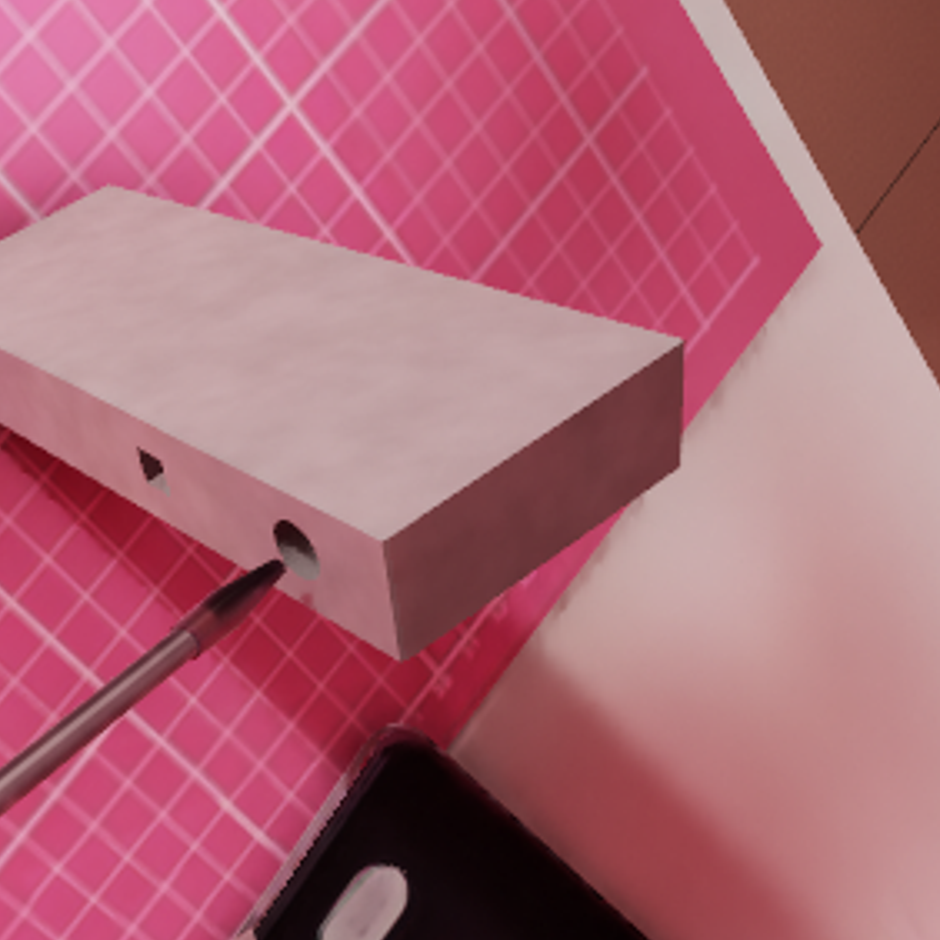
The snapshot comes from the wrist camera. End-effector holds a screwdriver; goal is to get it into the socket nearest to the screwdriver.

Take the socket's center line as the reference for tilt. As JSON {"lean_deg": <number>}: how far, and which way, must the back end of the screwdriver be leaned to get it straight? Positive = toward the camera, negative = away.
{"lean_deg": -20}
